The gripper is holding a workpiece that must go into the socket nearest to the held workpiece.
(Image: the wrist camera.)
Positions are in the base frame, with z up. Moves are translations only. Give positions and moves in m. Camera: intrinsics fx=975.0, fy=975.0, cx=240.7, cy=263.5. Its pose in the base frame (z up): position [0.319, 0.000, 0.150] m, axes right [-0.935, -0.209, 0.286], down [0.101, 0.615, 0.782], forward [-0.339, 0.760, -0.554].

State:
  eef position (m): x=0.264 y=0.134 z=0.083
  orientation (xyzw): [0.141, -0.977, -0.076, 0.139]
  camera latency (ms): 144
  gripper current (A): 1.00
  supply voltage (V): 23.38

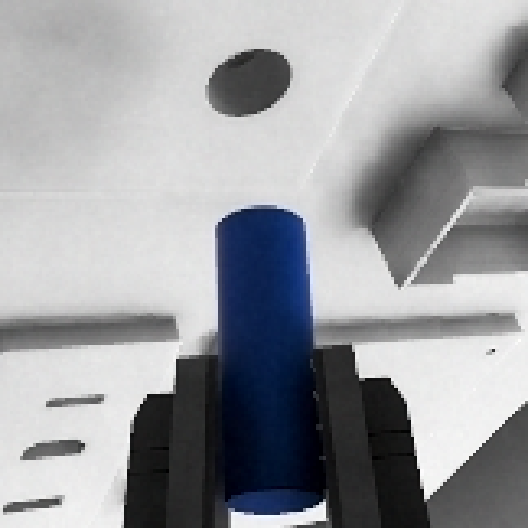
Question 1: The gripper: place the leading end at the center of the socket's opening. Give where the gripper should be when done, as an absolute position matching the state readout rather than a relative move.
x=0.259 y=0.126 z=0.055
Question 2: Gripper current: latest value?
1.00 A
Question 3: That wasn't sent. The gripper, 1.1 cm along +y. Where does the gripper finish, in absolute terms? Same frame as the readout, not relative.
x=0.264 y=0.145 z=0.083
